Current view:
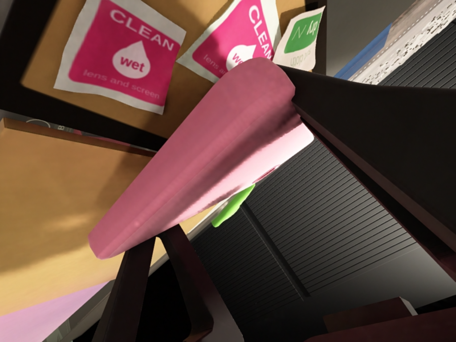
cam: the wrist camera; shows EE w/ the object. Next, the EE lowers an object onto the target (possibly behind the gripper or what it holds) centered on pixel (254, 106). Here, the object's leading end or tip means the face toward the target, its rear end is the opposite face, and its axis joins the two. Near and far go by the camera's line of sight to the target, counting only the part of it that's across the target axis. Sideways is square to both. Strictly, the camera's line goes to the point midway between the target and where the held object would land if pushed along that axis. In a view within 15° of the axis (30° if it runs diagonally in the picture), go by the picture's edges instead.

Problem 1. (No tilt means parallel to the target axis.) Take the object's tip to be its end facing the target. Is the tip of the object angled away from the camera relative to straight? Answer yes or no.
no
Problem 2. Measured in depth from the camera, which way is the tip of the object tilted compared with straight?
Toward the camera
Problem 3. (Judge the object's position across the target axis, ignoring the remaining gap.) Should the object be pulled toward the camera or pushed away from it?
pulled
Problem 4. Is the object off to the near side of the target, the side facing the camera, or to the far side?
far
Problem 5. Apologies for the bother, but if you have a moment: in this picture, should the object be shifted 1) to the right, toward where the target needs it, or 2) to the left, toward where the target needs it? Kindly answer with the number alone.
1
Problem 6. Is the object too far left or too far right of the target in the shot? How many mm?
Left, 26.1 mm
